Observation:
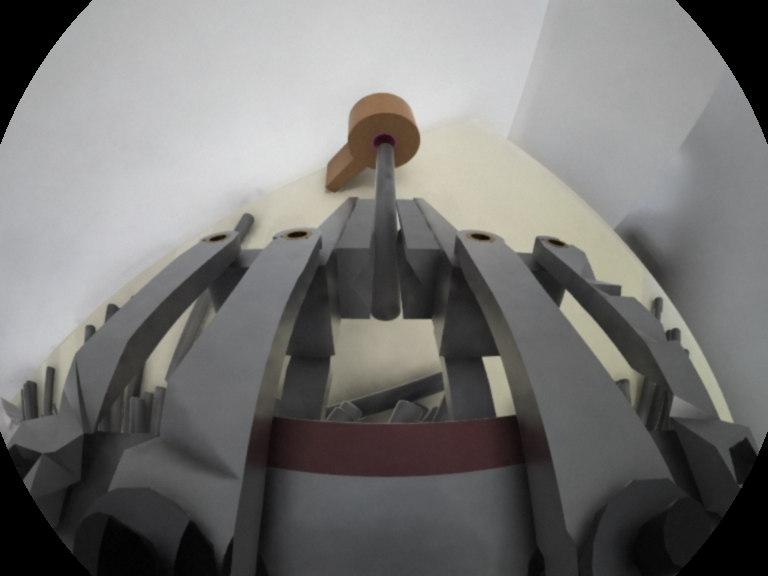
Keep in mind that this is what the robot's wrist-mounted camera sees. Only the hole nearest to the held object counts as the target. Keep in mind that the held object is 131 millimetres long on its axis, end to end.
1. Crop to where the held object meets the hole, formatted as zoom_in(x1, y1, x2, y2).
zoom_in(330, 110, 430, 210)
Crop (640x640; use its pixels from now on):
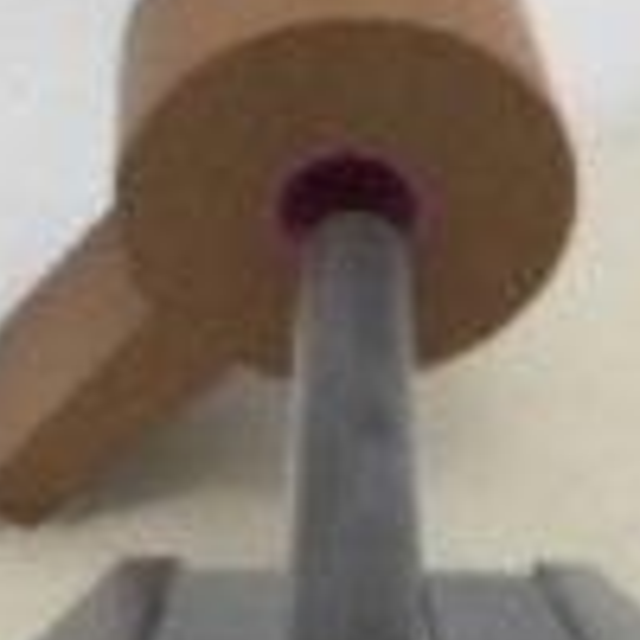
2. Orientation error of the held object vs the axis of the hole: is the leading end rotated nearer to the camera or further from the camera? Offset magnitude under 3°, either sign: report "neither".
Further
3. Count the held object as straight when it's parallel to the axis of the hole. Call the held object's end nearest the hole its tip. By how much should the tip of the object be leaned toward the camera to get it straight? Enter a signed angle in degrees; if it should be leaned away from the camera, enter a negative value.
11°
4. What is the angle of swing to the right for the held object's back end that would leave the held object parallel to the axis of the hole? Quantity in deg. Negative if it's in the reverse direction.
3
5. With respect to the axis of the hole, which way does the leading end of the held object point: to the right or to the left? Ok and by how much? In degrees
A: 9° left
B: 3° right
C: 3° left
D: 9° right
B
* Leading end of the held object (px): [353, 251]
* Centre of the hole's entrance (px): [347, 212]
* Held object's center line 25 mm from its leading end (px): [354, 356]
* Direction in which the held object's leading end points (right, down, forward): [0.00, -0.79, 0.61]
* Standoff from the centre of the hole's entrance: 7.4 mm
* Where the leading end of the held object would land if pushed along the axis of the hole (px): [348, 214]
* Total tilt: 11°
